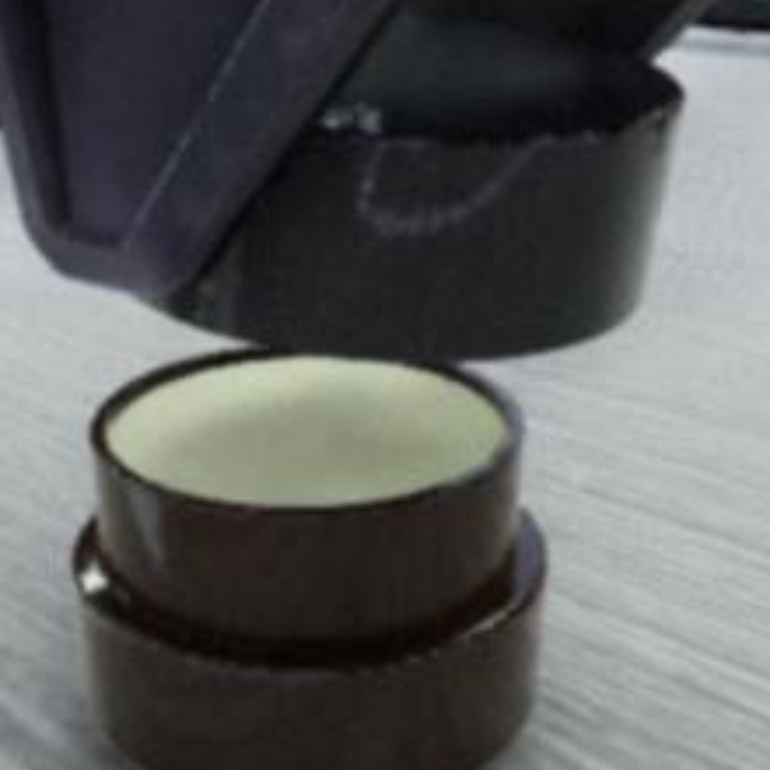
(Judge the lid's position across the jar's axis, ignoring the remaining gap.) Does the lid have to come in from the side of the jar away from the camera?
No
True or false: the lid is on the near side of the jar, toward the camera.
True
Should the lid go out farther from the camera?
Yes
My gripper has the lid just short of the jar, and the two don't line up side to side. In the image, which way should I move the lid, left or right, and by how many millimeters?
Left, 6 mm
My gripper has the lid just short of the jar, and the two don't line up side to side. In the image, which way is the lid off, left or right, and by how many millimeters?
Right, 6 mm
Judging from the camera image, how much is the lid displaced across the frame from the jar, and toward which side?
6 mm toward the right
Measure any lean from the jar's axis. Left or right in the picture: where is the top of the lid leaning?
Right
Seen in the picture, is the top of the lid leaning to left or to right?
right
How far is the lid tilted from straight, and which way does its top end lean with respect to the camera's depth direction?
2.4 degrees, top end toward the camera
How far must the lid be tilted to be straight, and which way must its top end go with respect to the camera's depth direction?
2.4 degrees, top end away from the camera
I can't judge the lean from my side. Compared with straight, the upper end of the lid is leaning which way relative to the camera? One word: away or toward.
toward
